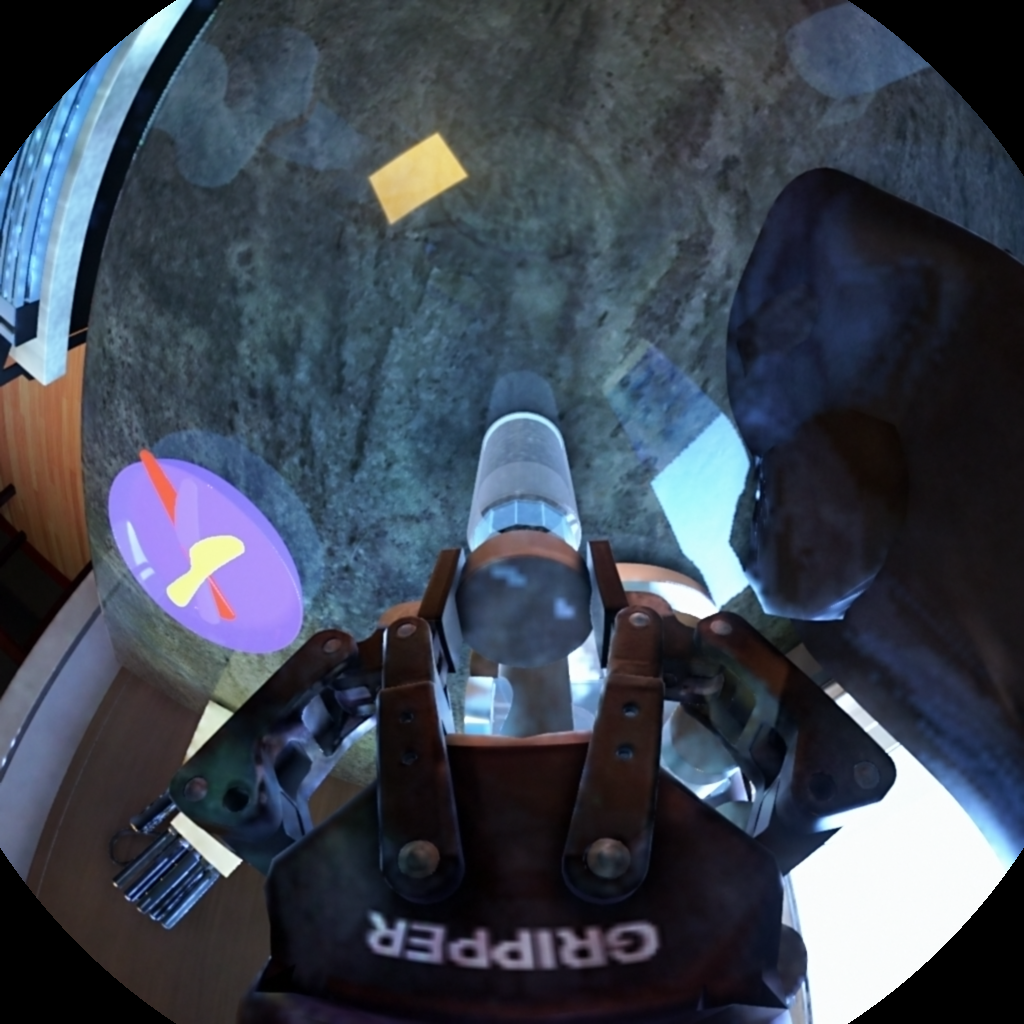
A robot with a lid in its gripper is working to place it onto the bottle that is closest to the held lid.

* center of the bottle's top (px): [524, 563]
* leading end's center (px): [525, 588]
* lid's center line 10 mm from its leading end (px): [524, 606]
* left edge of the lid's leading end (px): [459, 587]
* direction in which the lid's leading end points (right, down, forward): [0.04, -0.41, 0.91]
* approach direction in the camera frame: [0.02, -0.57, 0.82]
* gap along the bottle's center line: 12 mm
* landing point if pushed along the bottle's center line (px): [524, 563]
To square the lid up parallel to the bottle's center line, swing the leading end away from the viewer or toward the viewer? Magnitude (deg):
10 degrees toward
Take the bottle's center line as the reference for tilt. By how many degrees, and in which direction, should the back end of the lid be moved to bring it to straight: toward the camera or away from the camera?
10°, away from the camera
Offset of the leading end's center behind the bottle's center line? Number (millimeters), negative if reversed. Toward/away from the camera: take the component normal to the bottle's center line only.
0
